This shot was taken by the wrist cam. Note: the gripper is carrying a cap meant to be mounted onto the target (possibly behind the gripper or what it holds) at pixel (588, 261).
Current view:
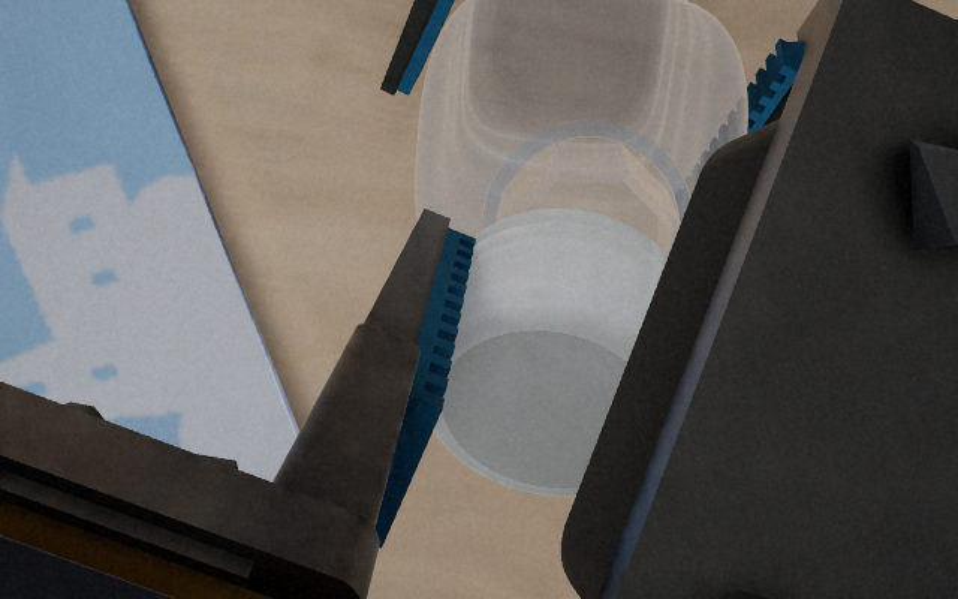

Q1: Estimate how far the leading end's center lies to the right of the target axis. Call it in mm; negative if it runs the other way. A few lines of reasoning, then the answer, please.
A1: Leading end at (568, 300), target at (588, 261)
Gap along the axis ≈ 10.5 mm
Pushed straight on, it lands at (566, 273)
Its miss has a component of 23.2 px left
Scale that way ≈ 7.08 px/mm
Offset = 23.2 / 7.08 = 3.3 mm
=> -3.3
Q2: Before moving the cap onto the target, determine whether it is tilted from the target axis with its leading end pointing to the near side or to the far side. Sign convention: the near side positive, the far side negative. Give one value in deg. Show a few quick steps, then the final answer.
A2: Leading end at (568, 300)
20 mm back along its center line: (549, 403)
If it were straight, that would be at (571, 361)
The difference has a component of 44.4 px to the far side
At about 7.64 px/mm, that's 44.4 / 7.64 = 5.8 mm
Its tail end leans asin(5.8 / 20) = 17° that way, so its leading end points to the near side
=> +17
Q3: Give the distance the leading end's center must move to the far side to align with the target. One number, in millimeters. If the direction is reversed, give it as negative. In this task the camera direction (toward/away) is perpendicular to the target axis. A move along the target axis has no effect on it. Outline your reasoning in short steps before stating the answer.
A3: Leading end at (568, 300), target at (588, 261)
Gap along the axis ≈ 10.5 mm
Pushed straight on, it lands at (566, 273)
Its miss has a component of 10.1 px to the far side
Scale that way ≈ 6.65 px/mm
Offset = 10.1 / 6.65 = 1.5 mm
=> -1.5
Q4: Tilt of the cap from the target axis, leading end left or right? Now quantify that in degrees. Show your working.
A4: Leading end at (568, 300)
20 mm back along its center line: (549, 403)
If it were straight, that would be at (571, 361)
The difference has a component of 26.2 px left
At about 8.43 px/mm, that's 26.2 / 8.43 = 3.1 mm
Its tail end leans asin(3.1 / 20) = 9° that way, so its leading end points right
=> right, 9°
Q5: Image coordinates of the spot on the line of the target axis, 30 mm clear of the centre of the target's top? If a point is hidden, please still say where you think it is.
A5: (598, 345)
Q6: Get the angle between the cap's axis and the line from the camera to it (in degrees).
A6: 39°
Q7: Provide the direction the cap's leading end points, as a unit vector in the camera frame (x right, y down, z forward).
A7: [0.17, -0.62, 0.76]
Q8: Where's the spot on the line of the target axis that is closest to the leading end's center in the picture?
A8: (591, 287)
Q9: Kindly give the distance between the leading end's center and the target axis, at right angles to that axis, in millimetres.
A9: 3.6 mm
